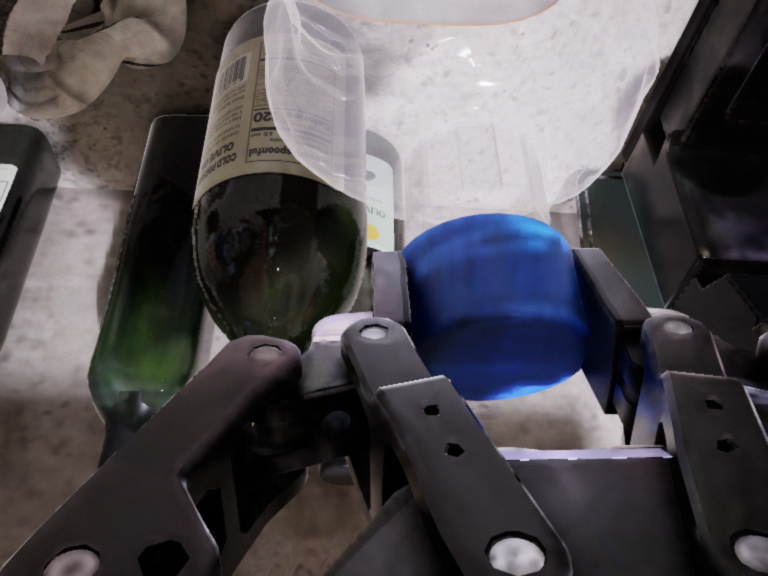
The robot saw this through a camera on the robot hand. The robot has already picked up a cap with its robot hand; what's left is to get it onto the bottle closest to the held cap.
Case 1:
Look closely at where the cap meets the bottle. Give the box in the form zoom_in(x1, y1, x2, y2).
zoom_in(390, 110, 720, 440)
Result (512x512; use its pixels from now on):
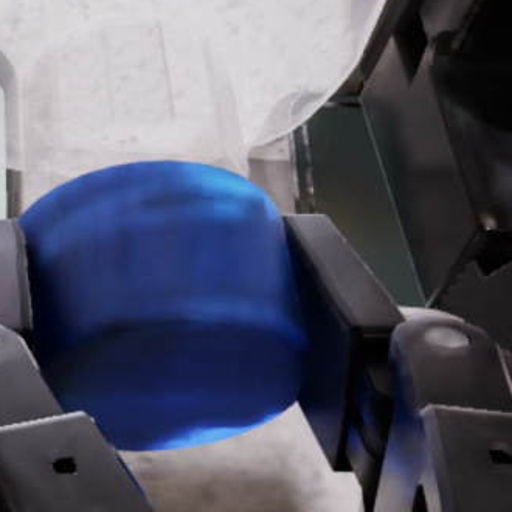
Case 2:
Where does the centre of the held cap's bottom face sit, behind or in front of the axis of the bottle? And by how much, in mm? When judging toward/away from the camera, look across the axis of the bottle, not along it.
In front, 2.5 mm
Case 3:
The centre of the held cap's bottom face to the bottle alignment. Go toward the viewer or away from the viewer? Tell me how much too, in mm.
Away, 2.5 mm
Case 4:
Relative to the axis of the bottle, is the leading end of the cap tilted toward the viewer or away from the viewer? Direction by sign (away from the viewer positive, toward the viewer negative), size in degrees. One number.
-3
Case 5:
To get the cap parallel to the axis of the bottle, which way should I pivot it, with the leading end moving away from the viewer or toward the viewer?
Away
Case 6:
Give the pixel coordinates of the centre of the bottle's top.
(135, 195)
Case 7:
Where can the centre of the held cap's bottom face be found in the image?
(142, 241)
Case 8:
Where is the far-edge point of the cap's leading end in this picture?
(150, 309)
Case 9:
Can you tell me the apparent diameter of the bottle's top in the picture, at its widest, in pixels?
225 px
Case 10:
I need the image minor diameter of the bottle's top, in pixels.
141 px
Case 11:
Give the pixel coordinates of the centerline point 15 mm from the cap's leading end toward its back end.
(152, 325)
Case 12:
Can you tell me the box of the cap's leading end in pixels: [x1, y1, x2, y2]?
[6, 155, 280, 310]
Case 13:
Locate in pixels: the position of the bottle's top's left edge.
(23, 210)
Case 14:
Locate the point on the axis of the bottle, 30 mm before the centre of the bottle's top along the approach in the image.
(154, 353)
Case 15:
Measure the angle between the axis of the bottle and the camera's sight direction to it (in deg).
51°
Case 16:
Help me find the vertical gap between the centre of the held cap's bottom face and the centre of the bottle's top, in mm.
11.1 mm
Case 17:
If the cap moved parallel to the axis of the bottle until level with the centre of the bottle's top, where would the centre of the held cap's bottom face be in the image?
(135, 185)
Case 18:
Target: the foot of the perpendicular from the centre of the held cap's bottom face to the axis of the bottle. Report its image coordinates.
(142, 250)
